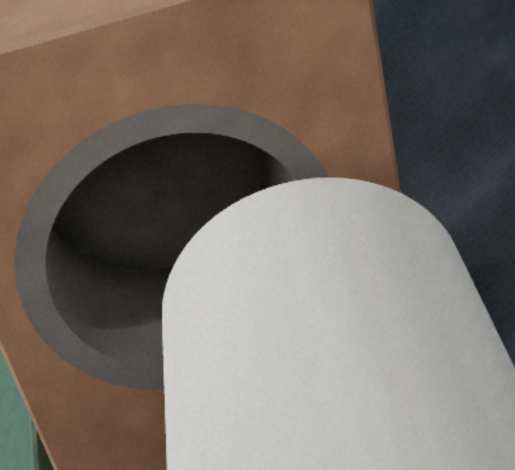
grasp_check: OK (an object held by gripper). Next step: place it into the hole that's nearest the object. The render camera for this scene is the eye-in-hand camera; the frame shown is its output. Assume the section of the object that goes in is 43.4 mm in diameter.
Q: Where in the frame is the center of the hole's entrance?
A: (184, 257)

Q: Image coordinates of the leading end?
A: (314, 306)

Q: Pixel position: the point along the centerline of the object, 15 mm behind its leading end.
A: (331, 375)

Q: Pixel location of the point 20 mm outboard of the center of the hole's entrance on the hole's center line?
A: (210, 326)

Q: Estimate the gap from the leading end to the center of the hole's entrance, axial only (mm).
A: 25.2

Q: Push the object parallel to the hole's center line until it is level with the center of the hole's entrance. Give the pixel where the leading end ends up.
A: (269, 223)

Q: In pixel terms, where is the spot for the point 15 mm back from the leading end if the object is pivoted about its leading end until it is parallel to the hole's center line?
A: (348, 369)

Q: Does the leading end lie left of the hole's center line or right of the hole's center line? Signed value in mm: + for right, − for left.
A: 14.9

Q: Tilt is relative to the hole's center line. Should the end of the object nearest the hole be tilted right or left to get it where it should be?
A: left

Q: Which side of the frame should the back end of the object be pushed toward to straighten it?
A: Right

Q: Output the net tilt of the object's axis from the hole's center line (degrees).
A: 9
